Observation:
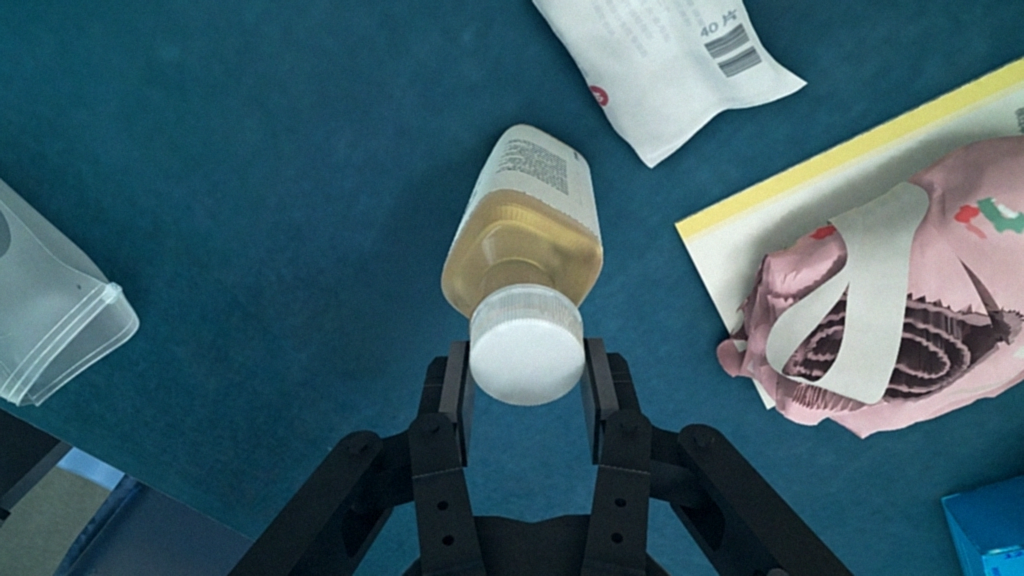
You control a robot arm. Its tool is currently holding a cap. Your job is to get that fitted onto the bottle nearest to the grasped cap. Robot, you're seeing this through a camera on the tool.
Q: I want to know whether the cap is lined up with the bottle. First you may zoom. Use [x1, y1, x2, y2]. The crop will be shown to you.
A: [390, 190, 630, 430]
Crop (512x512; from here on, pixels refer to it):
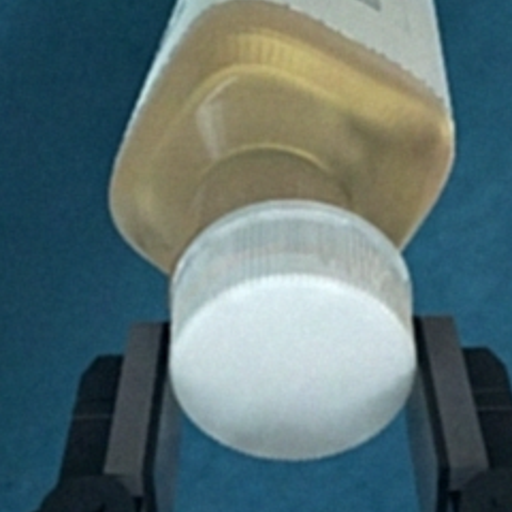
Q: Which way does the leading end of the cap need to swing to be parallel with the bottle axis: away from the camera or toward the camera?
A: Away
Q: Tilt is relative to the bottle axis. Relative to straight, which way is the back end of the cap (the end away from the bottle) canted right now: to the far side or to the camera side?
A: Far side
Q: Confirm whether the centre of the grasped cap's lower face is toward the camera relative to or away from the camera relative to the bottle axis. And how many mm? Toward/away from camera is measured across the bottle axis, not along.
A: 4.8 mm toward
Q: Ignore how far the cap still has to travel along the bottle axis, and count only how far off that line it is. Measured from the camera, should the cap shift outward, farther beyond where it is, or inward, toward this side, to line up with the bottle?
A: Outward
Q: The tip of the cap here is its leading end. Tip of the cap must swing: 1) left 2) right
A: 2
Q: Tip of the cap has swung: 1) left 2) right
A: 1
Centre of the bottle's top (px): (263, 294)
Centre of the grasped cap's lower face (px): (290, 298)
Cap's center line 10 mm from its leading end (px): (291, 339)
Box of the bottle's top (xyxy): [167, 210, 359, 373]
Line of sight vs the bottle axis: 32.8 degrees
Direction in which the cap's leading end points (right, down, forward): [0.01, -0.56, 0.83]
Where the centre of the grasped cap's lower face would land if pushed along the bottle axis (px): (292, 273)
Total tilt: 6.4 degrees
